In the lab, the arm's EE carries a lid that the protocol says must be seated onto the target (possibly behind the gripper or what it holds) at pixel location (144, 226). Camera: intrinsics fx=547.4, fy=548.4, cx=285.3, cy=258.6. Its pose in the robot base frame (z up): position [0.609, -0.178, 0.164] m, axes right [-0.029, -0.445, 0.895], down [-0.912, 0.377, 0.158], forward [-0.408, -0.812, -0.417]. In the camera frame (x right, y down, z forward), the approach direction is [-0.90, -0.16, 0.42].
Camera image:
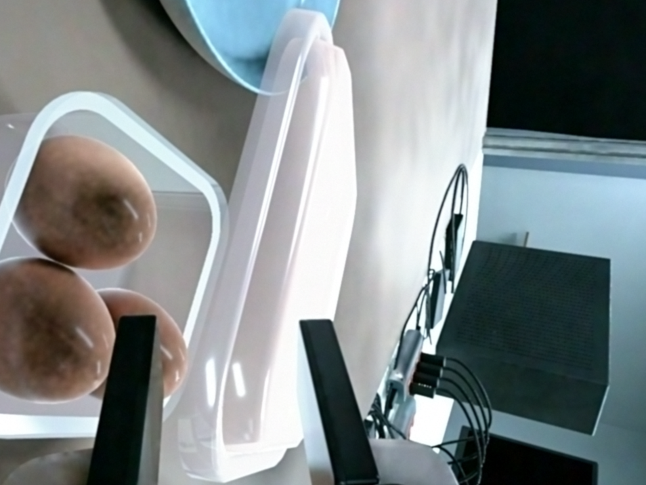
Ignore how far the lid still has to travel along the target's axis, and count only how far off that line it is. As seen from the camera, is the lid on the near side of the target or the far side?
near
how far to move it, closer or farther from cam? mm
farther, 2.6 mm
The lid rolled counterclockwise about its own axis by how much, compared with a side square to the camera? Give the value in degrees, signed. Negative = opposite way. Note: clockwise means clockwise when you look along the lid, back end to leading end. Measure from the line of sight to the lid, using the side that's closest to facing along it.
-15
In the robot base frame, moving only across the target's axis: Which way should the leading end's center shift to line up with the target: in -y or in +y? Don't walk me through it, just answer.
-y
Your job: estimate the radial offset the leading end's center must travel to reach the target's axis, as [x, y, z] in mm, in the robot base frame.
[3.3, -4.6, 0.0]
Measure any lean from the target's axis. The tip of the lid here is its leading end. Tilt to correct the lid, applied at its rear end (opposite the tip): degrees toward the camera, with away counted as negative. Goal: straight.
13°
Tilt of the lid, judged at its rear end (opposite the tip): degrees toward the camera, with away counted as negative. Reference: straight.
-13°
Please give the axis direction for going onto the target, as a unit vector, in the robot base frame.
[0.00, 0.00, -1.00]
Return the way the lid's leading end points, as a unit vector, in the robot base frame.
[0.10, 0.20, -0.97]
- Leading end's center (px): (279, 269)
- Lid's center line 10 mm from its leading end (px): (316, 275)
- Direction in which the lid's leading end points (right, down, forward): [-0.97, -0.17, 0.20]
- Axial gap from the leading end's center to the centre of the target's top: 48.3 mm
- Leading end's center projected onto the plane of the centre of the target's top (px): (135, 242)
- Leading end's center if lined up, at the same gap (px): (286, 251)
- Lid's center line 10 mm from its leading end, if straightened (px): (313, 275)
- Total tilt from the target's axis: 13 degrees
